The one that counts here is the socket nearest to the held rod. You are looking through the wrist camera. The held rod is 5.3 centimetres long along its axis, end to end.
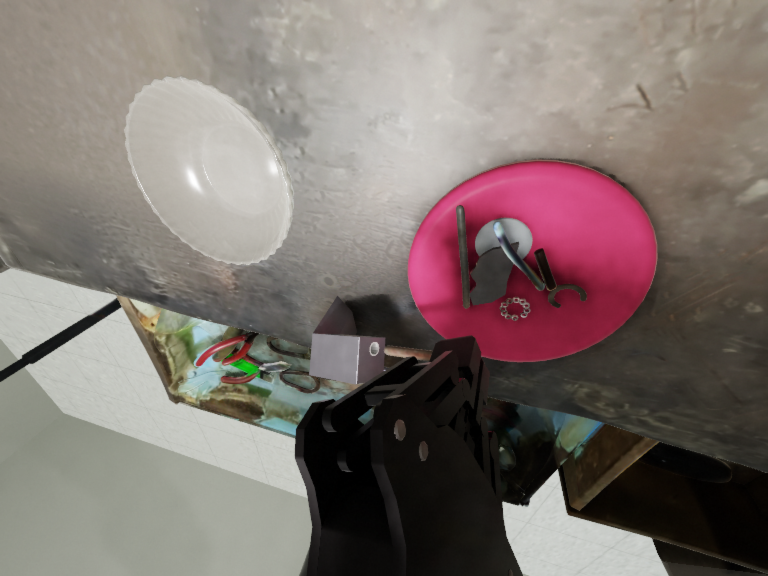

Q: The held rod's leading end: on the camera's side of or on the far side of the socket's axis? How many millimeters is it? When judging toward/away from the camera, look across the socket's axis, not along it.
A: 3.2 mm to the camera's side
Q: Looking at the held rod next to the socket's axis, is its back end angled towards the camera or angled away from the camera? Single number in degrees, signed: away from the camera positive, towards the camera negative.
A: -8
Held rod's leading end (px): (385, 349)
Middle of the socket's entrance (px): (374, 348)
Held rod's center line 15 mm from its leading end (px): (406, 352)
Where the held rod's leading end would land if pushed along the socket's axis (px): (370, 348)
